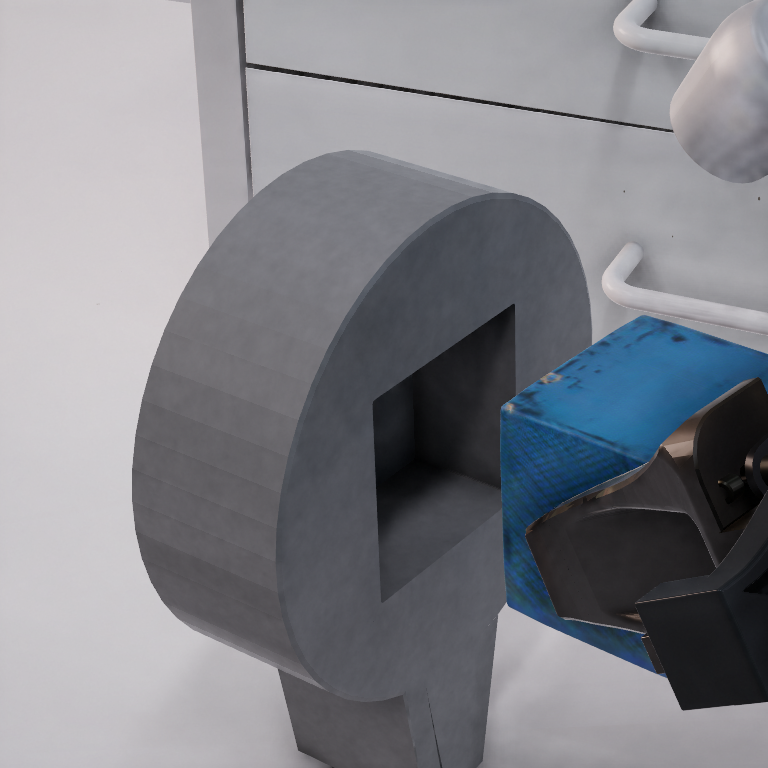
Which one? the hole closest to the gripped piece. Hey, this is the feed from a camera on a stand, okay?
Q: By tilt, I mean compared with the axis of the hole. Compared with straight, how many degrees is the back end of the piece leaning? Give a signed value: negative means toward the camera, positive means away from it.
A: -3.8°
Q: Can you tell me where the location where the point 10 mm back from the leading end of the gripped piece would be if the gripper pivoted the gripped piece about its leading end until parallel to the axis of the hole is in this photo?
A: (612, 472)
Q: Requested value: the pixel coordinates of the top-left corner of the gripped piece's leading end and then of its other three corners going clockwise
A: (496, 404), (642, 310), (642, 506), (503, 608)
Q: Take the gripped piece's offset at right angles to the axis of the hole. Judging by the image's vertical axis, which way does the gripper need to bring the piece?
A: Down
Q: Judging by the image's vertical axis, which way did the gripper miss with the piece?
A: Up
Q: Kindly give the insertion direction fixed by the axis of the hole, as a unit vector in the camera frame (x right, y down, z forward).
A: [-0.79, -0.28, 0.54]
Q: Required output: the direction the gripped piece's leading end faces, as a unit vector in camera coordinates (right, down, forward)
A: [-0.75, -0.29, 0.59]
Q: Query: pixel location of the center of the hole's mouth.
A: (448, 452)
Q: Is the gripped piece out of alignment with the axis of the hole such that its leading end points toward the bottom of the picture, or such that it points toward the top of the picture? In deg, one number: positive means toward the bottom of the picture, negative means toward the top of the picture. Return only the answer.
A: -1.1
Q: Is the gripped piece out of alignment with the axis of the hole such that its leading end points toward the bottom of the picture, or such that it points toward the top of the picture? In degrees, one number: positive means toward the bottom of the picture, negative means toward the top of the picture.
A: -1.1
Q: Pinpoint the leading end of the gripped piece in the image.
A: (573, 458)
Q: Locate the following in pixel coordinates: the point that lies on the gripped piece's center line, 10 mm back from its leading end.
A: (611, 472)
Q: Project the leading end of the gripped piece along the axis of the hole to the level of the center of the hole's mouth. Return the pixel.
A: (459, 417)
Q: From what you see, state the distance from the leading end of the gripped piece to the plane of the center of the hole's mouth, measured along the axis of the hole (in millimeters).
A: 30 mm
